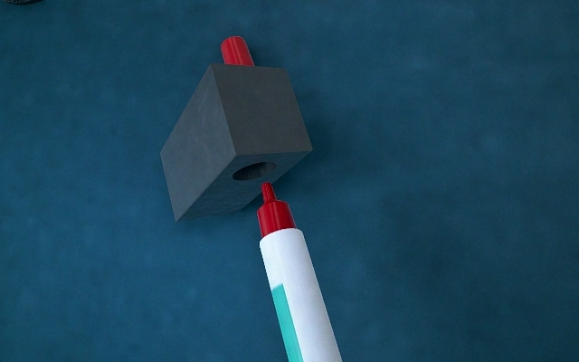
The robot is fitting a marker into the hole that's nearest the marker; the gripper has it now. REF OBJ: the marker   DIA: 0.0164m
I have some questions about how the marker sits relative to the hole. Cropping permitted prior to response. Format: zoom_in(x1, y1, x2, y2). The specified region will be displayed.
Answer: zoom_in(130, 100, 380, 350)
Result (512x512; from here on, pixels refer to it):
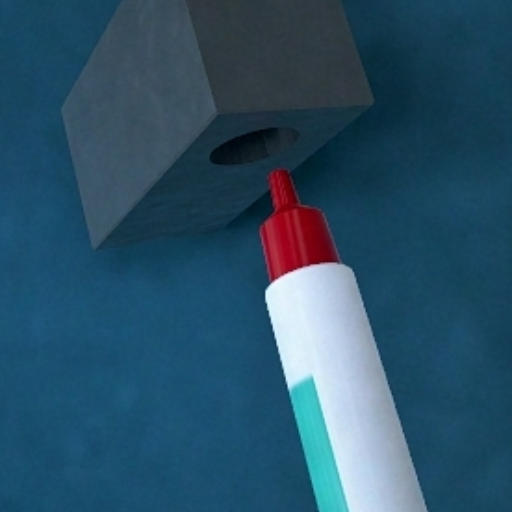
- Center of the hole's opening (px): (255, 147)
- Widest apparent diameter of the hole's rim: 94 px
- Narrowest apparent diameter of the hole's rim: 29 px
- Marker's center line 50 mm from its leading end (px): (350, 430)
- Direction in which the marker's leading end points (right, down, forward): [-0.26, -0.85, 0.46]
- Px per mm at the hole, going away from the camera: 1.6
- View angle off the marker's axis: 62°
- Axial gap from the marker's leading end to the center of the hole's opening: 6 mm
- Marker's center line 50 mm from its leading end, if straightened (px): (355, 433)
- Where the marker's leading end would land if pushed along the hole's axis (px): (269, 143)
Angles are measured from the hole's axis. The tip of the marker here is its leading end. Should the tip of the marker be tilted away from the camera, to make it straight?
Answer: No
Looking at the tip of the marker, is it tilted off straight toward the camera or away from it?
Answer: Away
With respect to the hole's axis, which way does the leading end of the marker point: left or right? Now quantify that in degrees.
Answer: Right, 1°
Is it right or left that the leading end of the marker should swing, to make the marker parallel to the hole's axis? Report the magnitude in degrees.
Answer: Left, 1°
